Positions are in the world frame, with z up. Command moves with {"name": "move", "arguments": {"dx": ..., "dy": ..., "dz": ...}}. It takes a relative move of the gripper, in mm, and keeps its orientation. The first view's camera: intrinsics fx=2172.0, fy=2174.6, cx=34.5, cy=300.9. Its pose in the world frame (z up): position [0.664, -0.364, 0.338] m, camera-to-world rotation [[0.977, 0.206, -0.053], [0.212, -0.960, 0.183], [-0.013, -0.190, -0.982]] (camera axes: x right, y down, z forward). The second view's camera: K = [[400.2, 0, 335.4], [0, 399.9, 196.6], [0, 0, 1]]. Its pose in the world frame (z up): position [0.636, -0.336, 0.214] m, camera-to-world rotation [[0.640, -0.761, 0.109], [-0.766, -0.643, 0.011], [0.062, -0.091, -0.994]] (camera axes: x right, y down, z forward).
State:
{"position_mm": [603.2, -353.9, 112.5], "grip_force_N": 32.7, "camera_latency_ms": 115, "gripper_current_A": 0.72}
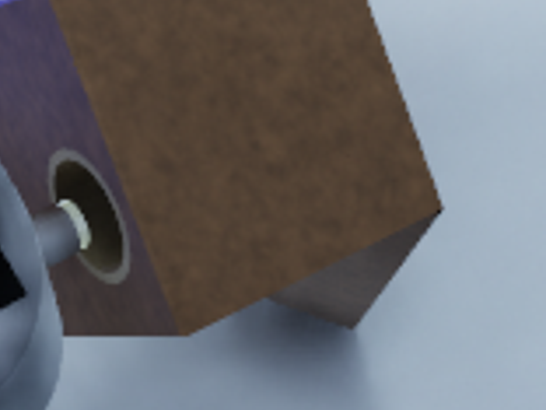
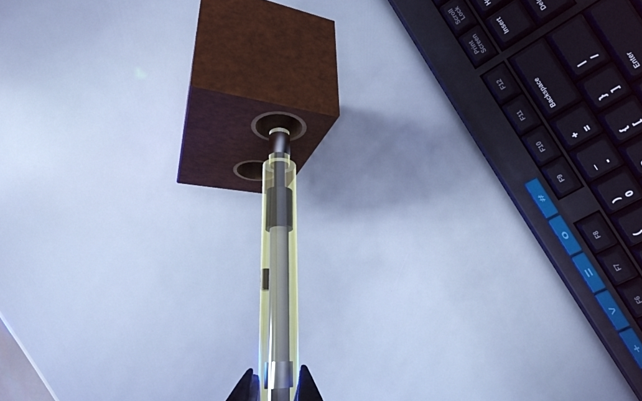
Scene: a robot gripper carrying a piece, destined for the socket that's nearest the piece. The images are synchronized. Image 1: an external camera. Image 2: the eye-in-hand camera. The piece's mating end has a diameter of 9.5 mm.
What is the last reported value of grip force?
32.7 N

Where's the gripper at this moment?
[603.2, -353.9, 112.5]
